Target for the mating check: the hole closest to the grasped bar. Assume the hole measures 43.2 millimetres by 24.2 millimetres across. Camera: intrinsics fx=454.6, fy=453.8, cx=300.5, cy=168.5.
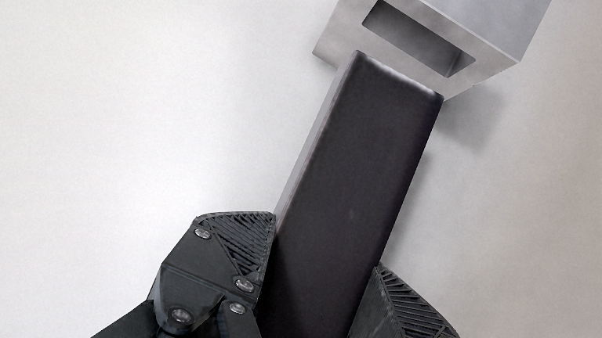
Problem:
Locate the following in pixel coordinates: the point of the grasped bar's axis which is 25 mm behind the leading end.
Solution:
(367, 133)
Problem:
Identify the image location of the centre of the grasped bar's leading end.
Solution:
(390, 80)
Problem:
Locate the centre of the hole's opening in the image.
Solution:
(415, 41)
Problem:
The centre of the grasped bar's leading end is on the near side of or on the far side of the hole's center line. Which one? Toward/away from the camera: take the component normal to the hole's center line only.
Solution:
far side
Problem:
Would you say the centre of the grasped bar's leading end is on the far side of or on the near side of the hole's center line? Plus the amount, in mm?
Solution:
11.1 mm to the far side
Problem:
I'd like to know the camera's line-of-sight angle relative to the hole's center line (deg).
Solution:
60.9
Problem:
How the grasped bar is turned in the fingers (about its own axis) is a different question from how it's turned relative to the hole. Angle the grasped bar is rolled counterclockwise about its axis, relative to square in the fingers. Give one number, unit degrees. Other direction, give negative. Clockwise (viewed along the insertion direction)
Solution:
-5.0
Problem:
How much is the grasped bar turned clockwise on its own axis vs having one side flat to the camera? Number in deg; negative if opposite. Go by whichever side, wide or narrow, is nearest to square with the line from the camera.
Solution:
+15.2
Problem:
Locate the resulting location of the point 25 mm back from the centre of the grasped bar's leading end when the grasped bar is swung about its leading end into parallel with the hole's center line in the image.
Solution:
(362, 131)
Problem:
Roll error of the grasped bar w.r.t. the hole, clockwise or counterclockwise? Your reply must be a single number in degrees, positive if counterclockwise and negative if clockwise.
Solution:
-3.3
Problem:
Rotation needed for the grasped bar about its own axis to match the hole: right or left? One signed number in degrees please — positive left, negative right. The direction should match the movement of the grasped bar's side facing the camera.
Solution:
+3.3
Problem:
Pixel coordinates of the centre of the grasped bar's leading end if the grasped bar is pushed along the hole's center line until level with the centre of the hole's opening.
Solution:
(406, 51)
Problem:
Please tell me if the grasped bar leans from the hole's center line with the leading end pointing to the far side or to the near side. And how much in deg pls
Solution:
0.7 deg to the far side
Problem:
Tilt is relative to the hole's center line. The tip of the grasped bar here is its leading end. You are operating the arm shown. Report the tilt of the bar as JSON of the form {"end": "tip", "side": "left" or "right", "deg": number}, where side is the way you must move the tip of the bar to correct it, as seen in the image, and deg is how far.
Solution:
{"end": "tip", "side": "right", "deg": 5.5}
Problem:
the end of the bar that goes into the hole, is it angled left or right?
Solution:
left
